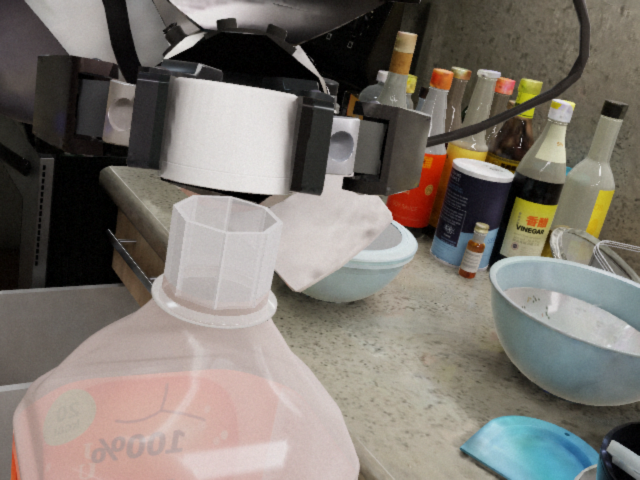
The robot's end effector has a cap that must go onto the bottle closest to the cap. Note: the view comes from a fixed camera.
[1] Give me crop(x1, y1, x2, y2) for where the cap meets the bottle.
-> crop(70, 20, 340, 290)
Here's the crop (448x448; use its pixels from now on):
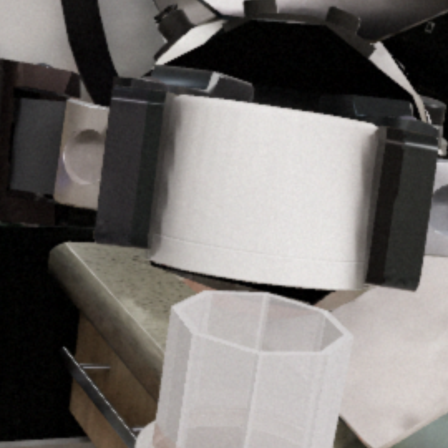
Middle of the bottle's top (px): x=262, y=321
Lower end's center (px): x=258, y=271
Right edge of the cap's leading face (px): x=369, y=286
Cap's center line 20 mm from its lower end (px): x=275, y=133
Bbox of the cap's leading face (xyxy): [144, 253, 369, 290]
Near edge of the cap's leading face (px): x=254, y=283
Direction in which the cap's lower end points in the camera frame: [-0.14, 0.98, 0.16]
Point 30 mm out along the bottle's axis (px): x=294, y=124
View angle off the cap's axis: 84 degrees
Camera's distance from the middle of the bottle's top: 18.6 cm
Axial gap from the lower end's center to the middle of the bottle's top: 8.3 mm
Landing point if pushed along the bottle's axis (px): x=249, y=323
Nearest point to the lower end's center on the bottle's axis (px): x=271, y=269
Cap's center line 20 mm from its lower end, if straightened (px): x=279, y=137
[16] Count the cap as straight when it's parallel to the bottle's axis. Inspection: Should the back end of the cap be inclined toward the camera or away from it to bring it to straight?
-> The back end should be inclined 12° toward the camera.
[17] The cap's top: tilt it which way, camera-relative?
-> Toward the camera.
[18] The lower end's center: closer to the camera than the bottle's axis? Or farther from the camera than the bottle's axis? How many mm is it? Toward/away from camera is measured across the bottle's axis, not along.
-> Closer, 2.1 mm
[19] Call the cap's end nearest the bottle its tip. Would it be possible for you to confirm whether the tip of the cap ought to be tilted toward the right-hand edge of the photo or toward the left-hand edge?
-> It ought to be tilted toward the left-hand edge.
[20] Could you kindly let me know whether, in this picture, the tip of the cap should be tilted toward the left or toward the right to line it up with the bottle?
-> The tip should be tilted toward the left.
